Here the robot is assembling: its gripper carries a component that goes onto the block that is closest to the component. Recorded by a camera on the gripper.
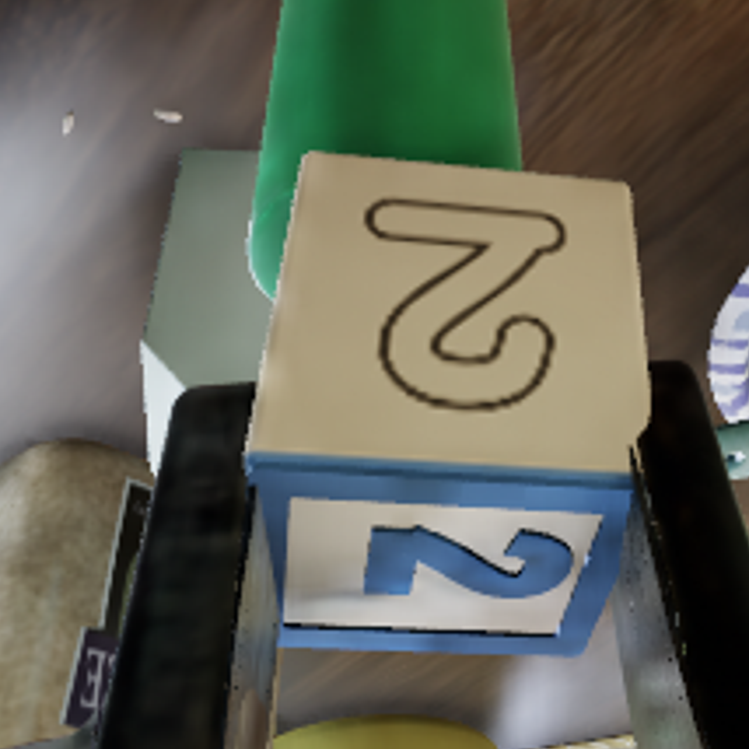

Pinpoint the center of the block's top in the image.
[390, 264]
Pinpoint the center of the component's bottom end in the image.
[451, 265]
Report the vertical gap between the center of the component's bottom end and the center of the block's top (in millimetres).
2
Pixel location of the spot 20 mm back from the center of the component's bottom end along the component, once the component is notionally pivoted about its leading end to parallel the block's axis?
[457, 447]
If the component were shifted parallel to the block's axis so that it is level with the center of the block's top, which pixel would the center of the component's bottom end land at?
[451, 246]
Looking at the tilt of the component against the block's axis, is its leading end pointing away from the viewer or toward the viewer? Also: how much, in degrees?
0.0°
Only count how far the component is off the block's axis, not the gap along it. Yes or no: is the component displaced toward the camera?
Yes
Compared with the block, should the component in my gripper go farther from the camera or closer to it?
It should go farther from the camera.
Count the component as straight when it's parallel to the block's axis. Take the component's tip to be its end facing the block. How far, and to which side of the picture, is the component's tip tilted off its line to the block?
3.8° to the right
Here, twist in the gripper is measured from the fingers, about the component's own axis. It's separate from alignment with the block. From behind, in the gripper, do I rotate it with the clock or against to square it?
against
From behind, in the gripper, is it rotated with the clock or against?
with
